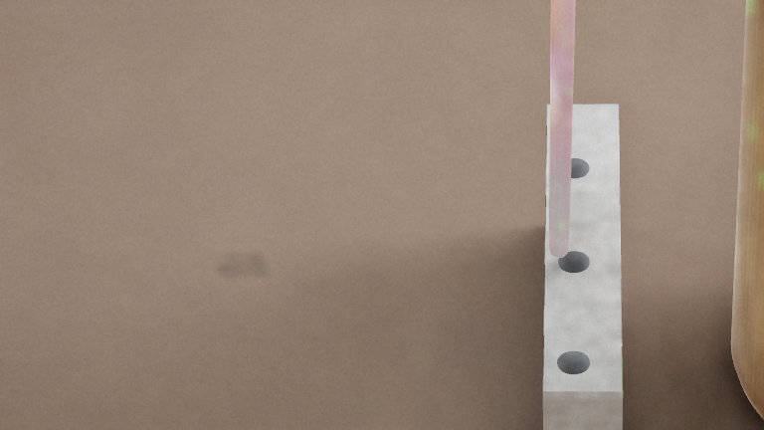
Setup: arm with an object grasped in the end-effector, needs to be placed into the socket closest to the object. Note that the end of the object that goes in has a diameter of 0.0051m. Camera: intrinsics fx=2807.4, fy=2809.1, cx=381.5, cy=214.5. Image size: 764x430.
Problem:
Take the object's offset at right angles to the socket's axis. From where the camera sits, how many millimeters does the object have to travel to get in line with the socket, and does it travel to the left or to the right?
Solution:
4 mm, to the right
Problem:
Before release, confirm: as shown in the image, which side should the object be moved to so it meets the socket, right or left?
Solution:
Right
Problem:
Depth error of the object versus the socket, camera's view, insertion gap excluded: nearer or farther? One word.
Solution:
nearer
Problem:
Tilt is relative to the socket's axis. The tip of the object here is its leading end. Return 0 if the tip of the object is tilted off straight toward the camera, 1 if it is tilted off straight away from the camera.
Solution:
0
